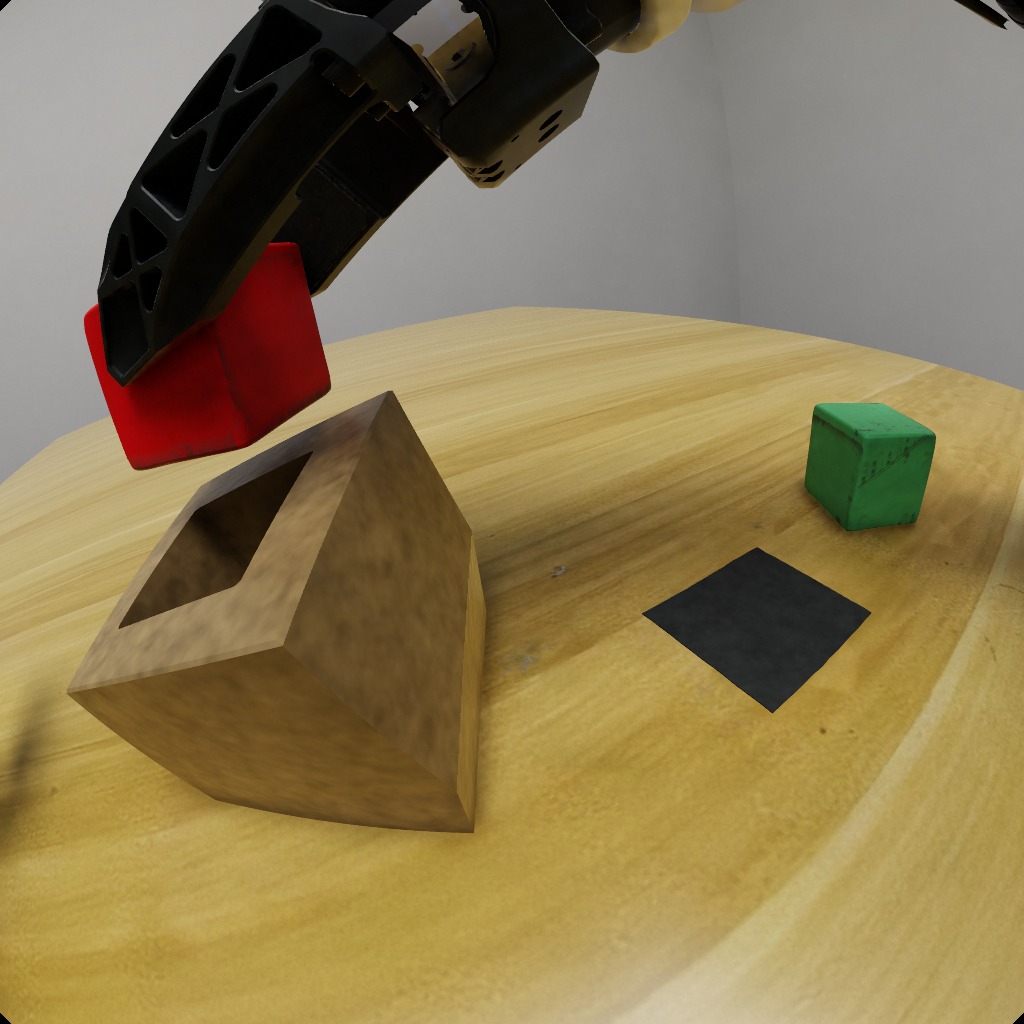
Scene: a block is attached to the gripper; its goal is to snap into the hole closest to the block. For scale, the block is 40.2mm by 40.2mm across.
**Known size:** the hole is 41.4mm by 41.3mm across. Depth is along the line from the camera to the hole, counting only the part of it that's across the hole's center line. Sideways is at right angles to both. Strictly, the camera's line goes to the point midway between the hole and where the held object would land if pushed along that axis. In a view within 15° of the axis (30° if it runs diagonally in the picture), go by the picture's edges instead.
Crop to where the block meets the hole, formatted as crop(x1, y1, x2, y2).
crop(50, 200, 530, 680)
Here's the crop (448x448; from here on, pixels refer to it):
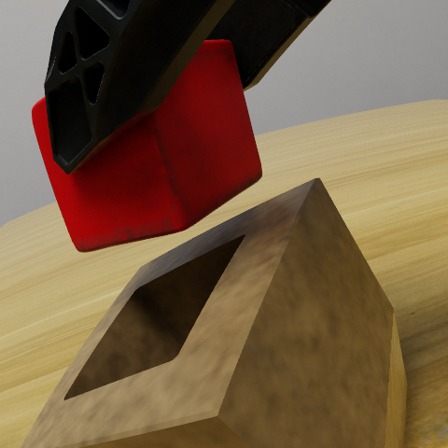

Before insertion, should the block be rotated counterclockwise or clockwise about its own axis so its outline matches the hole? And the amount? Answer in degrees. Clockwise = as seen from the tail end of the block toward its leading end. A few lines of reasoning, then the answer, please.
Across its leading end, its midline runs from (122, 226) to (232, 200)
Matched to the hole, that would run from (118, 229) to (235, 198)
So it's rolled about 6° clockwise
Answer: 6° counterclockwise

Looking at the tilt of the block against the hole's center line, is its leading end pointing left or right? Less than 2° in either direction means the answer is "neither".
Left

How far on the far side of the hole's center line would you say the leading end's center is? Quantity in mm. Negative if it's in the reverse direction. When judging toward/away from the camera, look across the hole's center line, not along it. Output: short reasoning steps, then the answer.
Leading end at (171, 214), hole at (150, 315)
Gap along the axis ≈ 11.1 mm
Pushed straight in, it lands at (194, 247)
Its miss has a component of 23.0 px farther from the camera
Scale that way ≈ 1.03 px/mm
Offset = 23.0 / 1.03 = 22.3 mm
Answer: 22.3

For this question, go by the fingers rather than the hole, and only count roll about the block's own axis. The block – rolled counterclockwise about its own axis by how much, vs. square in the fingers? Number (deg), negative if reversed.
-5
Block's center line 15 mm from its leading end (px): (154, 160)
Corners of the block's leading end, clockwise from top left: (75, 257), (162, 202), (267, 177), (186, 233)
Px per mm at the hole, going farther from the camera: 1.3
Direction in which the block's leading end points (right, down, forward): [0.16, 0.87, 0.47]
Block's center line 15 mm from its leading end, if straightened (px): (140, 167)
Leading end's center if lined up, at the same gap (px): (119, 276)
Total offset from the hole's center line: 29.1 mm
